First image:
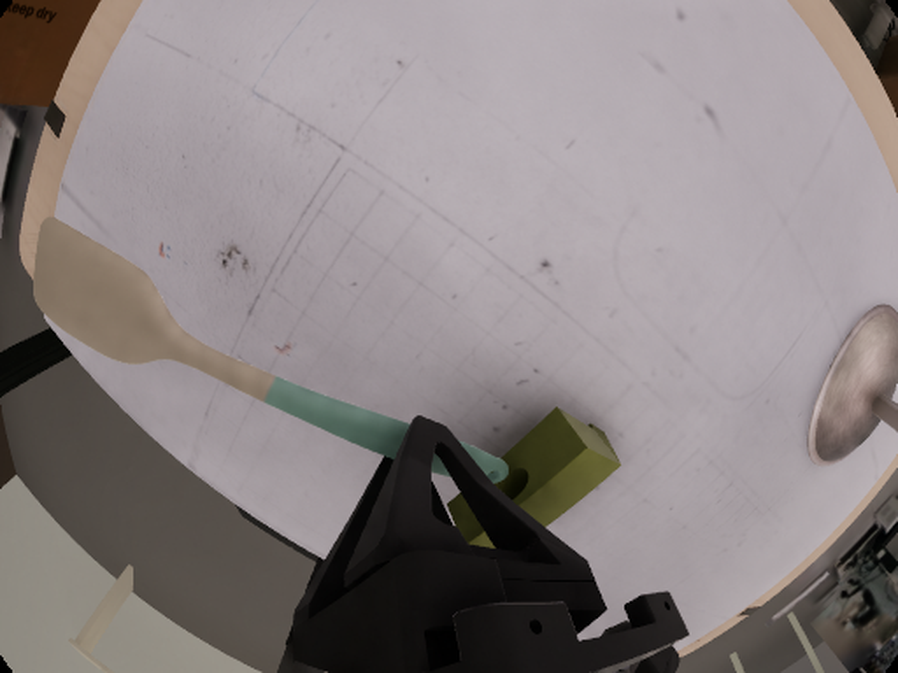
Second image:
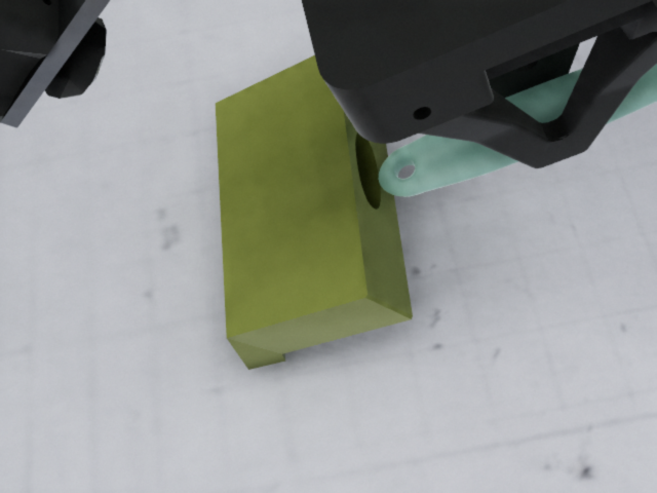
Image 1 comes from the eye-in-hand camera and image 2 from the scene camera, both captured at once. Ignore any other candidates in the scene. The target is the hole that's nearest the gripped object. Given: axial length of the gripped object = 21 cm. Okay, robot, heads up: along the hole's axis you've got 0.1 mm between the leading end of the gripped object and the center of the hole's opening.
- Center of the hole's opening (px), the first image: [508, 487]
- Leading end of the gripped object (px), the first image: [505, 475]
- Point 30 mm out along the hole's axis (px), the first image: [463, 476]
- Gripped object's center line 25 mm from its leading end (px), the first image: [461, 462]
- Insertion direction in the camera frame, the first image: [0.68, 0.43, 0.59]
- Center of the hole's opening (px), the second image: [368, 169]
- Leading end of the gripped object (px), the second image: [379, 182]
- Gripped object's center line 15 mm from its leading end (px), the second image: [430, 162]
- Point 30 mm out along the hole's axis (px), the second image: [472, 130]
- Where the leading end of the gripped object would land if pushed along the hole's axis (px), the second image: [379, 182]
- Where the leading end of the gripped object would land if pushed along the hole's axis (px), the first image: [505, 475]

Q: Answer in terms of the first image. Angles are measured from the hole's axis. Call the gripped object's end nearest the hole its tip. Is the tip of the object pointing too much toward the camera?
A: Yes

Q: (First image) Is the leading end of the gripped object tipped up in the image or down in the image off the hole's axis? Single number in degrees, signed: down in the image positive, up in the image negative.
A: 0

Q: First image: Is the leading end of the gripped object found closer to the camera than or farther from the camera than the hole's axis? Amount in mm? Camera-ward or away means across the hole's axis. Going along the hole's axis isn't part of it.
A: 3.4 mm farther

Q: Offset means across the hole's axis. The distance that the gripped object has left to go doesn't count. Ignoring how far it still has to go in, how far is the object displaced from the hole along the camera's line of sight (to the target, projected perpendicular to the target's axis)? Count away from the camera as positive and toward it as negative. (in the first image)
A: +3.4 mm

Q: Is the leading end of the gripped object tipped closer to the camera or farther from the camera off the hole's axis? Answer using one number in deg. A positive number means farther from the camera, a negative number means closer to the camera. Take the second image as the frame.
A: -12

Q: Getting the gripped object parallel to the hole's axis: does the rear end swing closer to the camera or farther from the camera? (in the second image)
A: Closer

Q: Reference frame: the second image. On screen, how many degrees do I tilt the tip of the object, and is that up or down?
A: 2°, up

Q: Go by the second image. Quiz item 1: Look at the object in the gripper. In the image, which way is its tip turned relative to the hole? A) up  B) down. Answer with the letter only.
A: B
